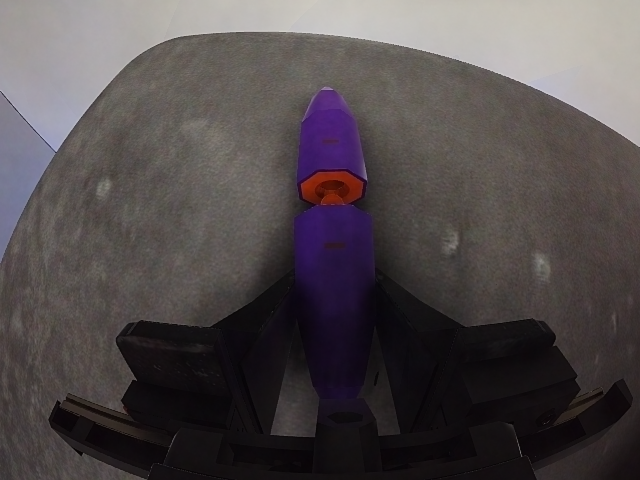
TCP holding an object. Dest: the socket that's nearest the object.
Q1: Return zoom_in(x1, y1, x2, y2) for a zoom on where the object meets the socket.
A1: zoom_in(270, 160, 400, 290)
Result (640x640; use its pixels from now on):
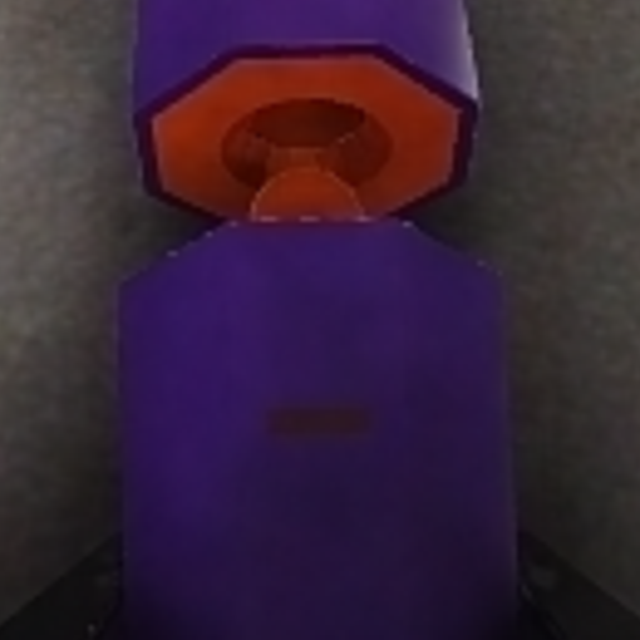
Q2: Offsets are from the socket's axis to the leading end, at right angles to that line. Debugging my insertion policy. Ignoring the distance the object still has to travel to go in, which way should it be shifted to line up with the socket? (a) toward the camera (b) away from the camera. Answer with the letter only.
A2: b
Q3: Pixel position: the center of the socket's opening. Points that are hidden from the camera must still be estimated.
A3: (306, 149)
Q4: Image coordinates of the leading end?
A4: (303, 176)
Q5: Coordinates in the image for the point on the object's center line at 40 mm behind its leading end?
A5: (319, 571)
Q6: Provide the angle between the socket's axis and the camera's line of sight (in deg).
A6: 56°
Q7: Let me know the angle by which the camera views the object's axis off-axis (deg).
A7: 57°
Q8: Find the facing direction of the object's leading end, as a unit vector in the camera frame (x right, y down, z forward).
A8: [-0.02, -0.91, 0.41]
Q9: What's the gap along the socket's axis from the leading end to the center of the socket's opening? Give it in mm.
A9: 4.4 mm
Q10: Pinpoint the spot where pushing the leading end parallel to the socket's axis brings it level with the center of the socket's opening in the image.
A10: (302, 140)
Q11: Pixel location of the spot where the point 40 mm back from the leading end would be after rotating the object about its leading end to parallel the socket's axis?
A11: (320, 570)
